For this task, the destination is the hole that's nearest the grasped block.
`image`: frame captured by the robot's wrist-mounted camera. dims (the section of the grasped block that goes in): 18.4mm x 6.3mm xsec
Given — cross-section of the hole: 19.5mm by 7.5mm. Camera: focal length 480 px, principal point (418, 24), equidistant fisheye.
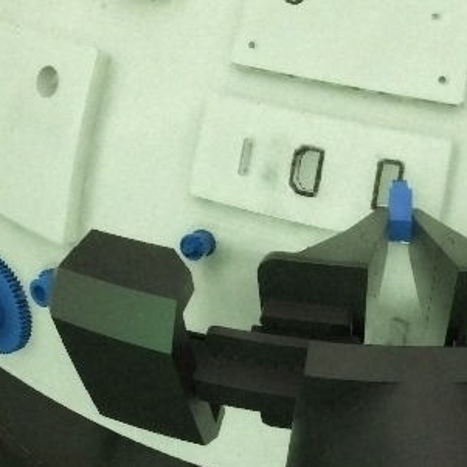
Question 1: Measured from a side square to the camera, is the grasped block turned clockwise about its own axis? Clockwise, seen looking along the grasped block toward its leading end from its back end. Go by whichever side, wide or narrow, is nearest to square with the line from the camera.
yes
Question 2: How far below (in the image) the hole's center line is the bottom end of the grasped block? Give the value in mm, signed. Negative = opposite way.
+5
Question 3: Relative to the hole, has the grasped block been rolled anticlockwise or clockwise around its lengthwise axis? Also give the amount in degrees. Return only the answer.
anticlockwise, 5.4°
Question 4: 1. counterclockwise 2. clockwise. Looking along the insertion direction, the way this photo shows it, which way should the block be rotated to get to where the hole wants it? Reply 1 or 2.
2
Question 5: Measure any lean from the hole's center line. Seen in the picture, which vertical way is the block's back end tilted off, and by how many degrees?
Down, 23.0°
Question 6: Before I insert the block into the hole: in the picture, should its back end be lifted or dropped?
Lifted
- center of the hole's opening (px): (387, 185)
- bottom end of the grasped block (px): (398, 198)
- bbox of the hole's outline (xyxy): [375, 163, 400, 208]
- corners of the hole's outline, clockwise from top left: (383, 163), (400, 165), (392, 208), (375, 205)
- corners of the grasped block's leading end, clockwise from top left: (392, 179), (407, 180), (403, 217), (389, 216)
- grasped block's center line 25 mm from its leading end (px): (399, 228)
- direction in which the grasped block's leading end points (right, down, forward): [-0.07, -0.13, 0.99]
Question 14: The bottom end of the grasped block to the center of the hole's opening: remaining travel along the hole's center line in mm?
Unclear from nearly end-on: probably 0 to 16 mm. A look from the side would help.
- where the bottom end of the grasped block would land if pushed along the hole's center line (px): (398, 197)
